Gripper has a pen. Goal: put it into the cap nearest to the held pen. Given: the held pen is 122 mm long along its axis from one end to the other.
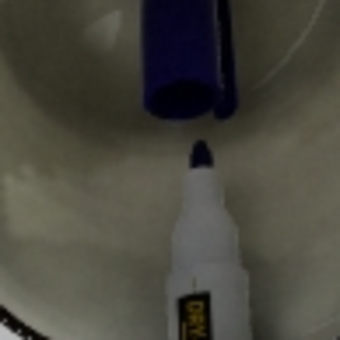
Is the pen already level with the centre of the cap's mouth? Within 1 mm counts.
No
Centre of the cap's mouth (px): (182, 100)
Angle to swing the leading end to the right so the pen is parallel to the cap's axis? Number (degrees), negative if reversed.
0
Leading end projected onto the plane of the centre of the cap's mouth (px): (198, 103)
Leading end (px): (200, 140)
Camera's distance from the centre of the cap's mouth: 20.0 cm
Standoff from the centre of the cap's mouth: 8 mm
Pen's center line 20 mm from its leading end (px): (204, 235)
